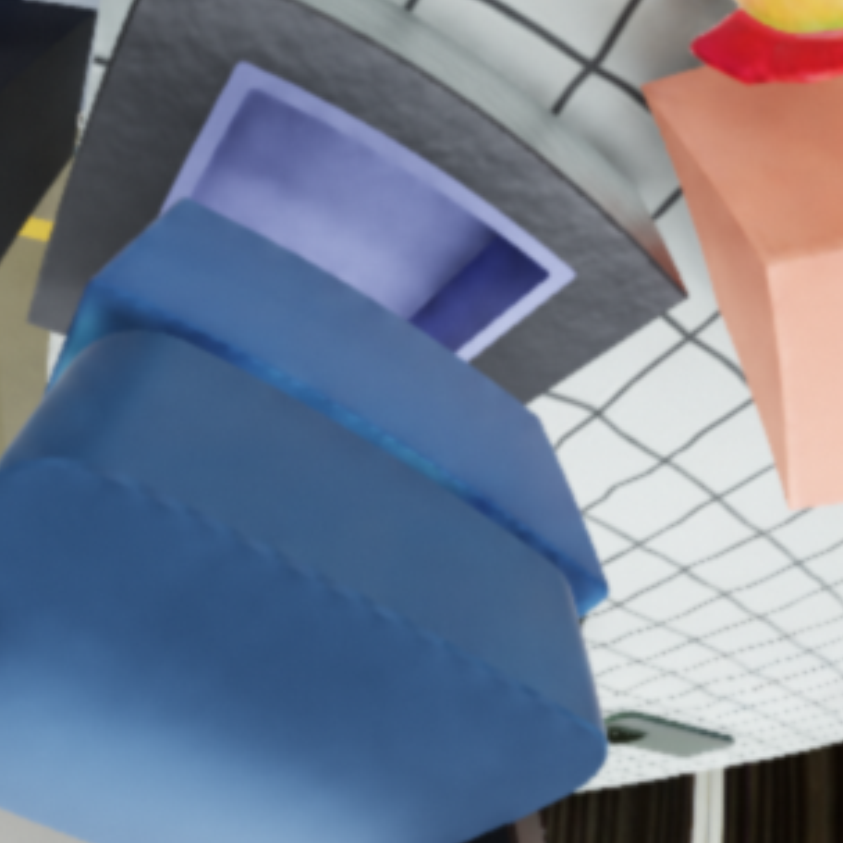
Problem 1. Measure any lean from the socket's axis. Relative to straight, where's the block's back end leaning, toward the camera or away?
It's leaning toward the camera.
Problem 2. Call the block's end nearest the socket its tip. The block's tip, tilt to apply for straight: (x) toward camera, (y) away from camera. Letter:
x
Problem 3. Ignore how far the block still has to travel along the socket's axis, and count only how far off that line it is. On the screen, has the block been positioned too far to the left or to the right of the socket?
It has been positioned too far to the left.
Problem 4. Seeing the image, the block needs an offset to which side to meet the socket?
The right
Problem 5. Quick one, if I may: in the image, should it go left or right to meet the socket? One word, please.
right
